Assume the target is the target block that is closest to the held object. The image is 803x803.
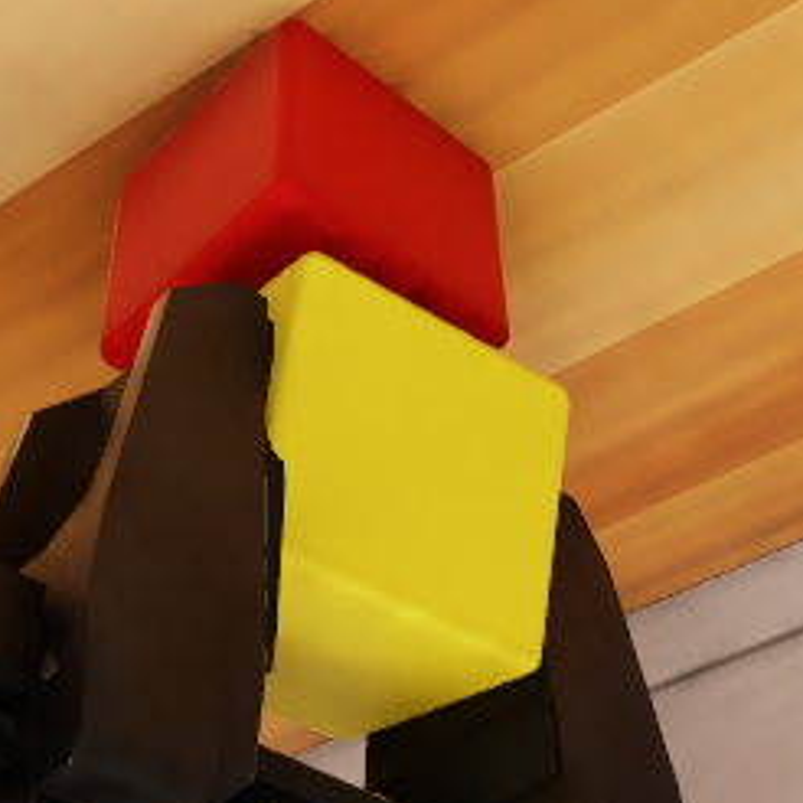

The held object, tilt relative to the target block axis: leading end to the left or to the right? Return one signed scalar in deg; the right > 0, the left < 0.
+9
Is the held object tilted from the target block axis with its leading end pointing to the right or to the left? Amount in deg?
Right, 9 degrees
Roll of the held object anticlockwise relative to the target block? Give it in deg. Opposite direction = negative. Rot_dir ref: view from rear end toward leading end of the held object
+6
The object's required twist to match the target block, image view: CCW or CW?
CW
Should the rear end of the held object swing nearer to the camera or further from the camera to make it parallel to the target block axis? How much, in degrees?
Nearer, 13 degrees
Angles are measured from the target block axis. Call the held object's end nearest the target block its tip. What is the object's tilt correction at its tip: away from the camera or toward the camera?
The tip needs 13° away from the camera.
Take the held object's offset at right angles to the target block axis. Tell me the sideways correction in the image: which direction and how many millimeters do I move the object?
Left, 4.9 mm
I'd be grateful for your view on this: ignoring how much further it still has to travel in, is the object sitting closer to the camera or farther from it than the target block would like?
closer
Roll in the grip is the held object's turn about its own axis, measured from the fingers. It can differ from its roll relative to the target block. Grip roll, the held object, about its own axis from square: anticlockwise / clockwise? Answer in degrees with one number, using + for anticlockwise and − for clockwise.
+6
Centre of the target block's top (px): (304, 355)
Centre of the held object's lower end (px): (355, 379)
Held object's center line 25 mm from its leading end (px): (313, 615)
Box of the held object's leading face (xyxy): [145, 240, 576, 490]
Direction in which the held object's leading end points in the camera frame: [0.13, -0.88, 0.46]
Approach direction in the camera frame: [-0.04, -0.77, 0.64]
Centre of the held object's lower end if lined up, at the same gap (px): (304, 399)
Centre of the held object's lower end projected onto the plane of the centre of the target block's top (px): (354, 335)
